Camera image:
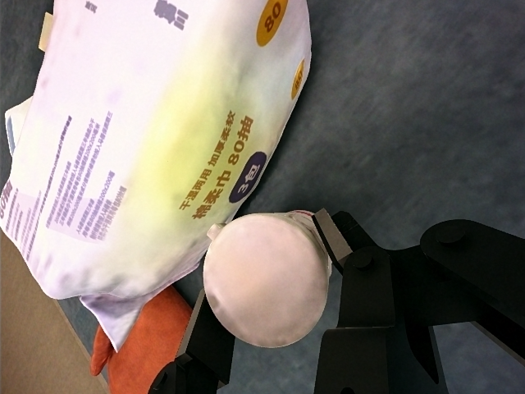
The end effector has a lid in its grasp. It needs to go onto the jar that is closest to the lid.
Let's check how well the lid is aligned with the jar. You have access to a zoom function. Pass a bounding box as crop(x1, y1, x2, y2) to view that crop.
crop(170, 130, 380, 340)
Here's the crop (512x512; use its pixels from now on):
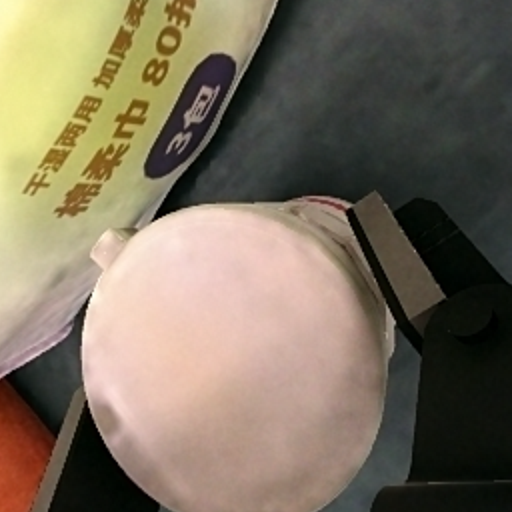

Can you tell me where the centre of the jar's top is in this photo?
[269, 321]

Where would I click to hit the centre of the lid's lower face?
[241, 344]

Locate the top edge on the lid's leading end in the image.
[246, 203]

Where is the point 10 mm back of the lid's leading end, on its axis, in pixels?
[224, 359]

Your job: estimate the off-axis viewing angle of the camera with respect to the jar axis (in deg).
27 degrees

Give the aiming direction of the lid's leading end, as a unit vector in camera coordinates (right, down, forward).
[0.31, 0.06, 0.95]

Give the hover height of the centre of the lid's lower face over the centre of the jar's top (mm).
18 mm

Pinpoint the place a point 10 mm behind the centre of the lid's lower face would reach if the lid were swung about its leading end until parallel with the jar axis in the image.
[218, 364]

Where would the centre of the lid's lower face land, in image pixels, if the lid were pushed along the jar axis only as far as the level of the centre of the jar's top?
[274, 315]

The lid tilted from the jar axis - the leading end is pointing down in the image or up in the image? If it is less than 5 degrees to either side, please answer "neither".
Down

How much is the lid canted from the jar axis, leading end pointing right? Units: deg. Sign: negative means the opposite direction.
-6

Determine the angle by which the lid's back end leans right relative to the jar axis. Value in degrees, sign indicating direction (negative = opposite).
+6

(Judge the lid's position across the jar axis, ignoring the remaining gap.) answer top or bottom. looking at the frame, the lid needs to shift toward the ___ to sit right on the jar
bottom

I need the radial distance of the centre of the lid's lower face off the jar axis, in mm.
2 mm
